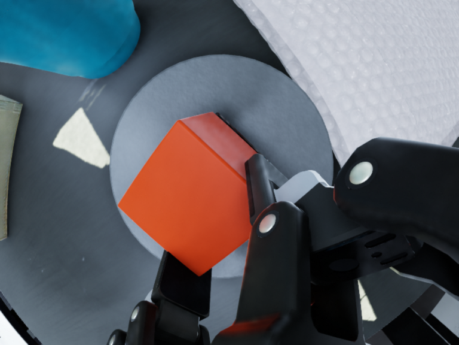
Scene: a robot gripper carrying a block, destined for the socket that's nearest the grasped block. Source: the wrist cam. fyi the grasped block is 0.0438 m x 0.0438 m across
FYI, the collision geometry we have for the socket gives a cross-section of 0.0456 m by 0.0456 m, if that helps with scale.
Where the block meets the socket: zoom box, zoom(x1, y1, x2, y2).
zoom(140, 80, 340, 280)
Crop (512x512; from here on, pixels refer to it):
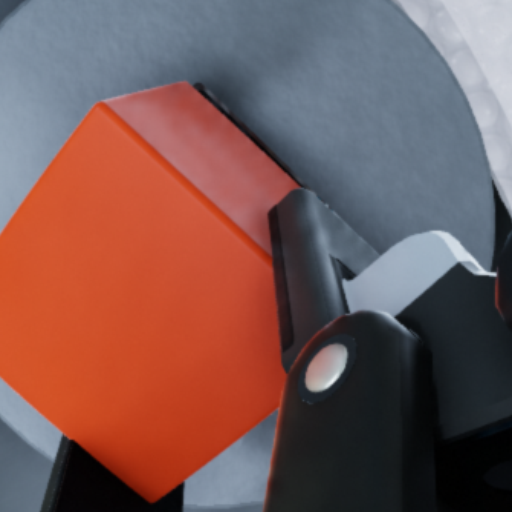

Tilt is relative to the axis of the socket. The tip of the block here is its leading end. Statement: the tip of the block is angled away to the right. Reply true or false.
true

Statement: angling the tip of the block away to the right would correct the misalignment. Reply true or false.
false

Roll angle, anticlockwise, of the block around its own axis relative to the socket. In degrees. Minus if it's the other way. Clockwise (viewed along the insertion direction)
1

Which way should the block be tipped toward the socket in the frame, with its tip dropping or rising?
dropping

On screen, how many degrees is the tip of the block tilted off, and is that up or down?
12°, up

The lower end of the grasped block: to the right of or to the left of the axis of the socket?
Left

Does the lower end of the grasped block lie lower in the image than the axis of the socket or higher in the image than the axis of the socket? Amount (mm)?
0 mm

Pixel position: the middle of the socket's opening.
[201, 233]

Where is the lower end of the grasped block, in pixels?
[196, 235]

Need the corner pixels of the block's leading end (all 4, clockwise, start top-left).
[185, 78], [352, 235], [206, 370], [57, 235]

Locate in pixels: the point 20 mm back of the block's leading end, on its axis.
[169, 271]

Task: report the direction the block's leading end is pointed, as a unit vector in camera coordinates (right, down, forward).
[0.17, -0.31, 0.94]

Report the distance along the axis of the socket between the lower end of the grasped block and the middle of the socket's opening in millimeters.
Unclear from nearly end-on: probably 4 to 18 mm. A look from the side would help.

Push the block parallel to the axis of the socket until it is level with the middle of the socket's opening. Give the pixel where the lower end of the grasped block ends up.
[197, 232]

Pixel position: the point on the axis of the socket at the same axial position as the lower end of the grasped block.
[199, 236]
